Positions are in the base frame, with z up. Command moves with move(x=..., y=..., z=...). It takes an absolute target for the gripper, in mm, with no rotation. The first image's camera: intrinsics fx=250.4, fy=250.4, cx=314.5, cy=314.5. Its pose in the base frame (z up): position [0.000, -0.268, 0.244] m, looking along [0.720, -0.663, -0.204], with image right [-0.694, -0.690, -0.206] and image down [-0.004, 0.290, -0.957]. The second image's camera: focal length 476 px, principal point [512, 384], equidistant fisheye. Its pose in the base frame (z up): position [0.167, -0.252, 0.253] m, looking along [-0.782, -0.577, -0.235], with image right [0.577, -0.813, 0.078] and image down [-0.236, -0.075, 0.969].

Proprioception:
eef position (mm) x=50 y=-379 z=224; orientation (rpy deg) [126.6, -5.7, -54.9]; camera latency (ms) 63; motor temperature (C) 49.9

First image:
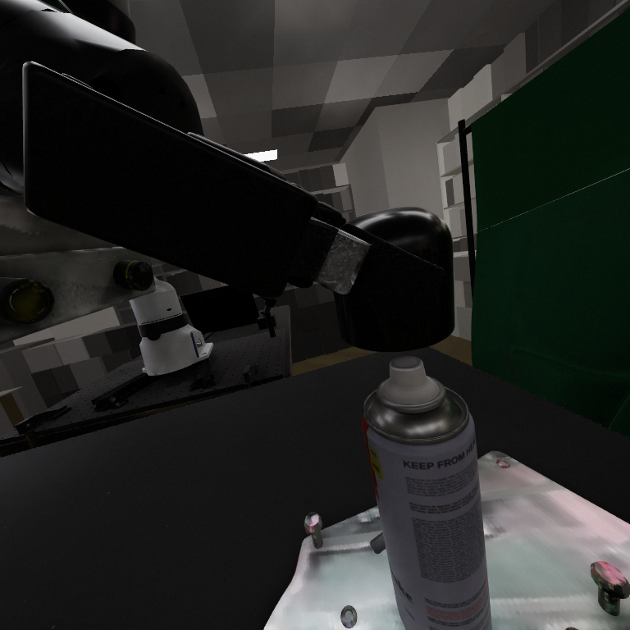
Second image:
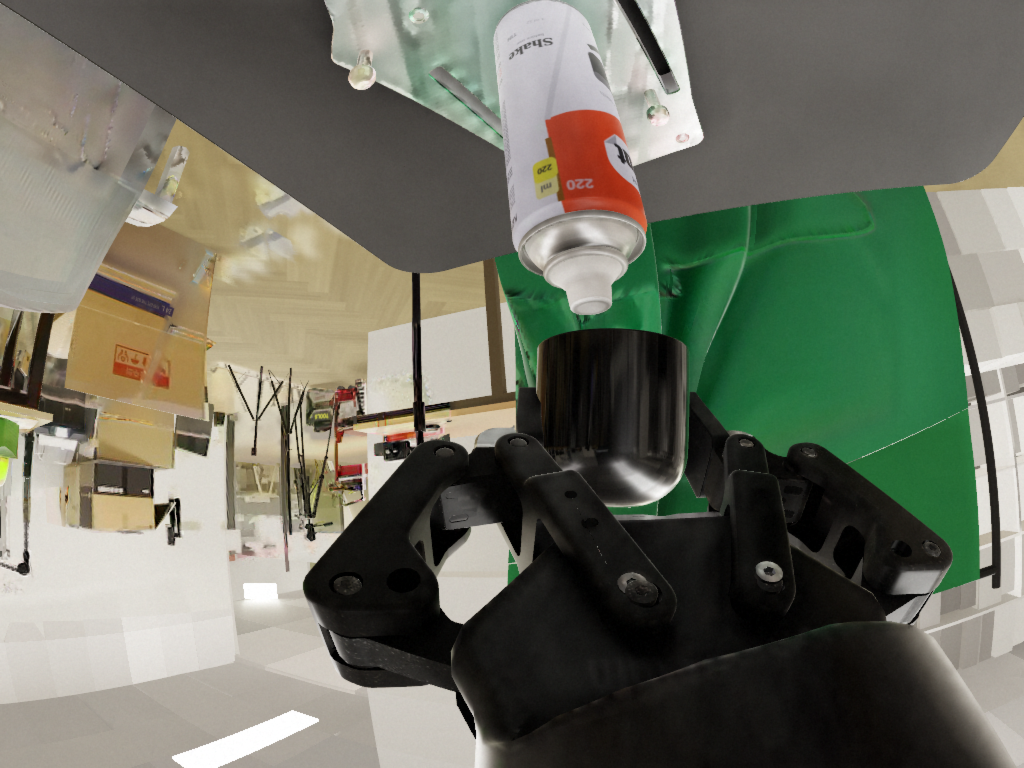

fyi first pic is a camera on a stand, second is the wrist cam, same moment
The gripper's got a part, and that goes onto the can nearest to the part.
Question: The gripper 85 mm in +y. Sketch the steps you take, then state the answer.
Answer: Now at x=50 y=-379 z=224
Move by x=0 y=85 z=0
x: 50 + 0 = 50
y: -379 + 85 = -294
z: 224 + 0 = 224
Answer: move(x=50, y=-294, z=224)
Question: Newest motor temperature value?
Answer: 49.9 C
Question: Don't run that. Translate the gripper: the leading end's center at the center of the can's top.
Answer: move(x=45, y=-376, z=206)
